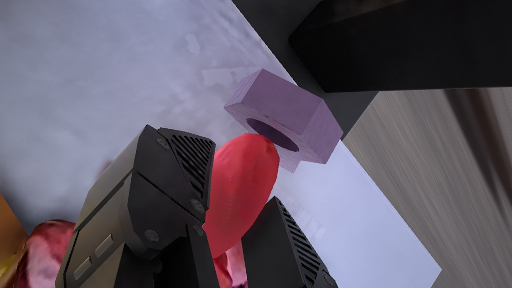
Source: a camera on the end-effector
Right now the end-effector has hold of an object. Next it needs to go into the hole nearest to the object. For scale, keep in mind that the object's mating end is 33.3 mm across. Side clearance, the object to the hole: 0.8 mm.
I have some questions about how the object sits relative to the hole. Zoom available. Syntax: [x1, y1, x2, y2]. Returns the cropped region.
[160, 78, 370, 288]
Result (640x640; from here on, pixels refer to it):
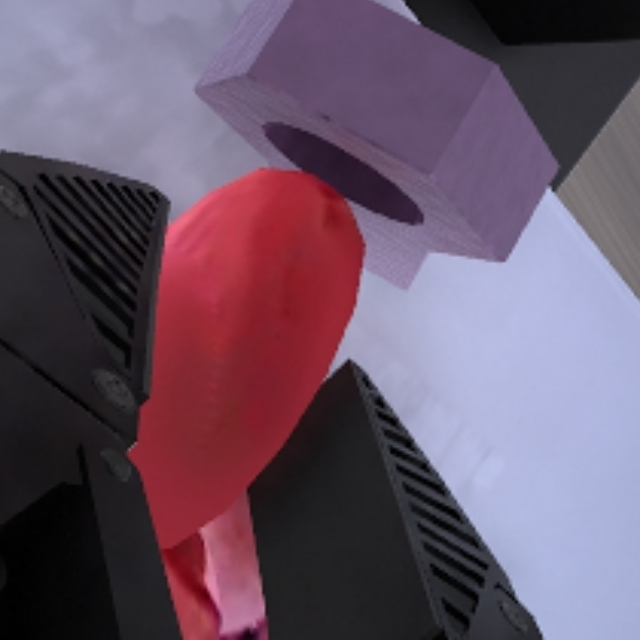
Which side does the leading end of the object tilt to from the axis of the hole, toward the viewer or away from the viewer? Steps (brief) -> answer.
If it were straight, the object would be seen about 79° from end-on
It's seen about 76° from end-on
Its tail end leans 79 - 76 = 3° toward the viewer, so its leading end points away from the viewer
So: Away
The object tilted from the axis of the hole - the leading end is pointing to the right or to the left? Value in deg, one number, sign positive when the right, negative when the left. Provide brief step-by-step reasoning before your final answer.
Leading end at (326, 189)
50 mm back along its center line: (147, 427)
If it were straight, that would be at (172, 442)
The difference has a component of 29.4 px to the left
At about 6.09 px/mm, that's 29.4 / 6.09 = 4.8 mm
Its tail end leans asin(4.8 / 50) = 6° that way, so its leading end points to the right
So: 6
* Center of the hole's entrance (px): (342, 174)
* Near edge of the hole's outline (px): (354, 155)
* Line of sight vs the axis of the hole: 78°
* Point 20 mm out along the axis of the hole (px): (286, 267)
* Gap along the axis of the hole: 5.8 mm
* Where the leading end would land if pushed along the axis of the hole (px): (343, 161)
